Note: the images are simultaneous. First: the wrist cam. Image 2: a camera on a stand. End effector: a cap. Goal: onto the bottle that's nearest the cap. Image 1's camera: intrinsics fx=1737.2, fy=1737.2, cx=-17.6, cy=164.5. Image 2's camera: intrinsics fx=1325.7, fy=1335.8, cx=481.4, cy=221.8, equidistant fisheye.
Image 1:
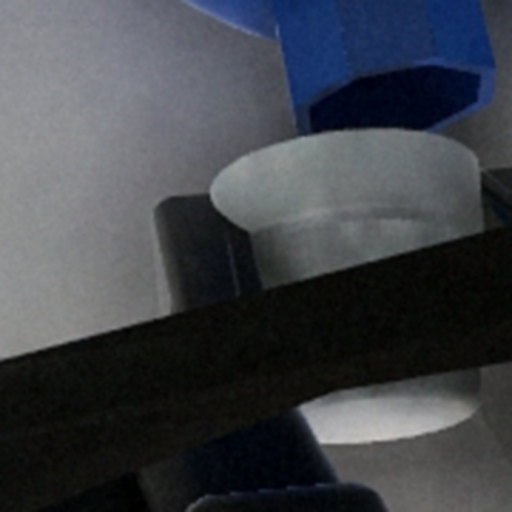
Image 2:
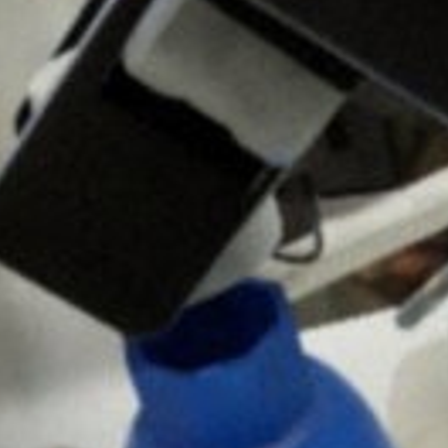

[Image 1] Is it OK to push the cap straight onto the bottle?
No. Tilt the cap's back end 3 deg to the right, pivoting on its leading end. Shift the cap 6 mm to the right and 1 mm nearer to the camera. Then slide it straight on.
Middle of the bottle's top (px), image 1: (393, 104)
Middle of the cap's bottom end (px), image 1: (341, 176)
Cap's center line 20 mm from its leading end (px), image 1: (371, 382)
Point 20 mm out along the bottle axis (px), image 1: (438, 305)
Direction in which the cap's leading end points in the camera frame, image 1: [-0.06, -0.93, 0.37]
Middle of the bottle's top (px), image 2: (206, 323)
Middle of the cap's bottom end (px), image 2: (172, 258)
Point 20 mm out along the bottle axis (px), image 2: (158, 161)
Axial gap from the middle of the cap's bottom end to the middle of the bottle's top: 6 mm
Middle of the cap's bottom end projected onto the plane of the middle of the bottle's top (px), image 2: (184, 300)
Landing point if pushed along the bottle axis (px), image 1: (330, 123)
